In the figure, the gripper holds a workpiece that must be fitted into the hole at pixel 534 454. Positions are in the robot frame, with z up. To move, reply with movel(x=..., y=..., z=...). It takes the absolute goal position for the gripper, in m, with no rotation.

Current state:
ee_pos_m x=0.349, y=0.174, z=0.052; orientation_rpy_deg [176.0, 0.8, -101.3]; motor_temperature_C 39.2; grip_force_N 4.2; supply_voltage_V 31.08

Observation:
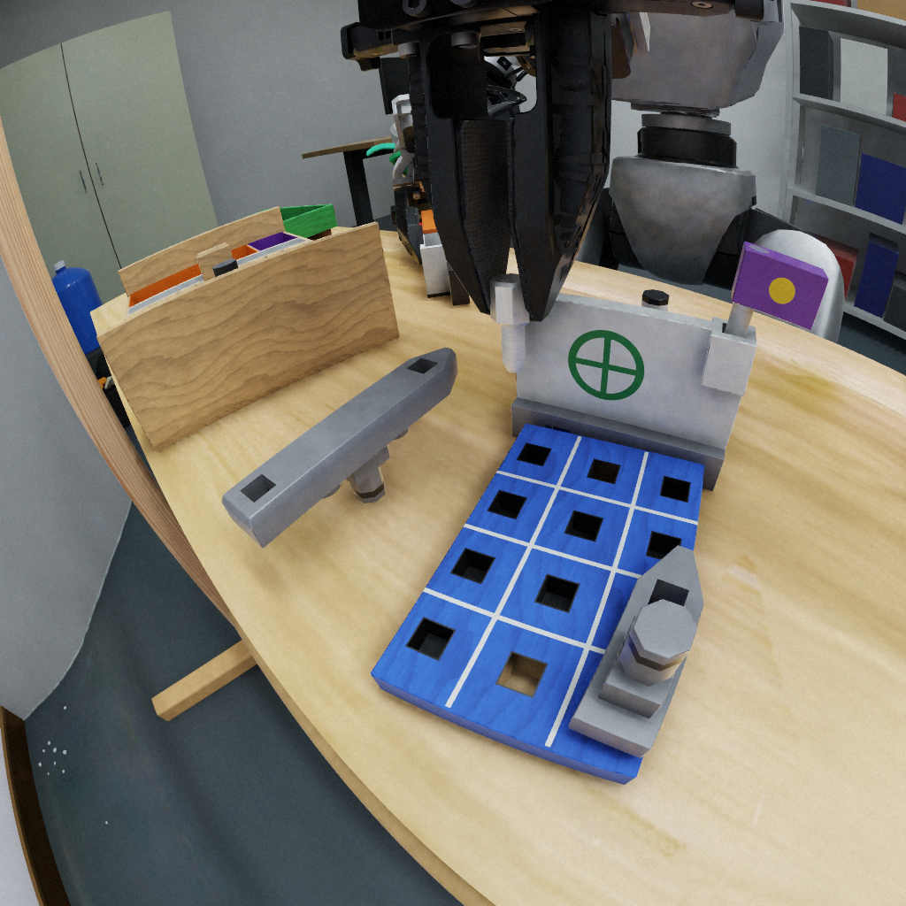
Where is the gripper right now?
x=0.349, y=0.174, z=0.052
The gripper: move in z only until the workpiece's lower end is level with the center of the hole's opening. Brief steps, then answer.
Now at x=0.349, y=0.174, z=0.052
Move by x=0.000, y=0.000, z=-0.026
x: 0.349 + 0.000 = 0.349
y: 0.174 + 0.000 = 0.174
z: 0.052 - 0.026 = 0.026
Final answer: movel(x=0.349, y=0.174, z=0.026)
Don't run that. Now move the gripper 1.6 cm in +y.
movel(x=0.349, y=0.190, z=0.052)
